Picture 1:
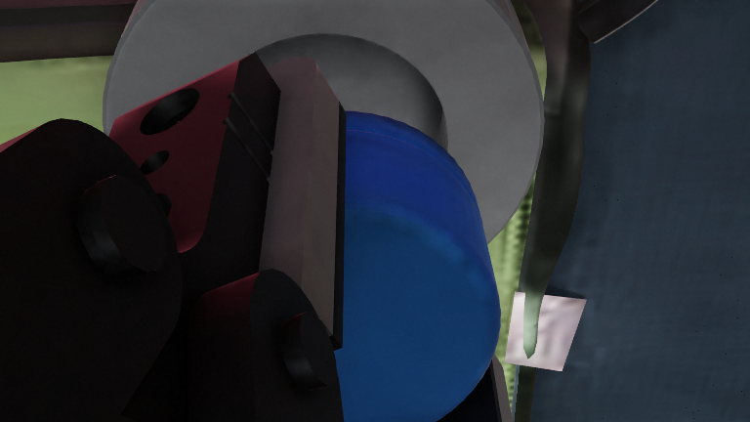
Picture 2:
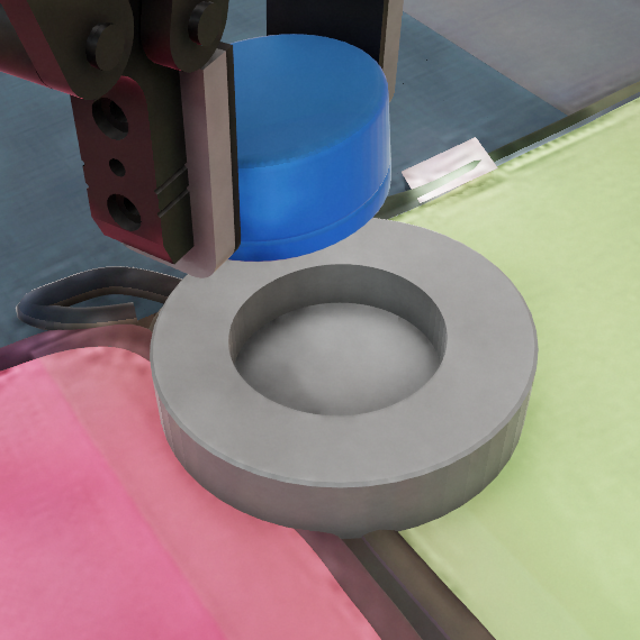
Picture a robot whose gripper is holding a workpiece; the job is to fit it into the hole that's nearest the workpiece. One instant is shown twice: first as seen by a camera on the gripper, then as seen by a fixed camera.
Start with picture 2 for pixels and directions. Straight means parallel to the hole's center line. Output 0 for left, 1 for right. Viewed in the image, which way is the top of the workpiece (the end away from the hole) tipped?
0

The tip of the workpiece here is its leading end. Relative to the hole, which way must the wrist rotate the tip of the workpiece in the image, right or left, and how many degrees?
Left, 2.0 degrees

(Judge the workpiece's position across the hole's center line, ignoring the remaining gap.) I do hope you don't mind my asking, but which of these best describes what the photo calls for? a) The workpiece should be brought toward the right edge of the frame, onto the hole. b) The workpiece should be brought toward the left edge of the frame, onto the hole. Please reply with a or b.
a

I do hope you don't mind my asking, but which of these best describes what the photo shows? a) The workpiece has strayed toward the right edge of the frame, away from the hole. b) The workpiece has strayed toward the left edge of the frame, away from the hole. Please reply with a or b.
b

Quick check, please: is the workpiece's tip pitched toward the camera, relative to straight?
Yes

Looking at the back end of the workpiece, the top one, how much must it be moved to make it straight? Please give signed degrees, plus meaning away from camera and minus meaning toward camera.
-2.4°

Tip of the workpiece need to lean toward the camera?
No

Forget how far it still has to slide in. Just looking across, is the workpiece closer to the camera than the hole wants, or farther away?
closer

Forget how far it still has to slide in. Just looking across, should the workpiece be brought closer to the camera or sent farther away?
farther away
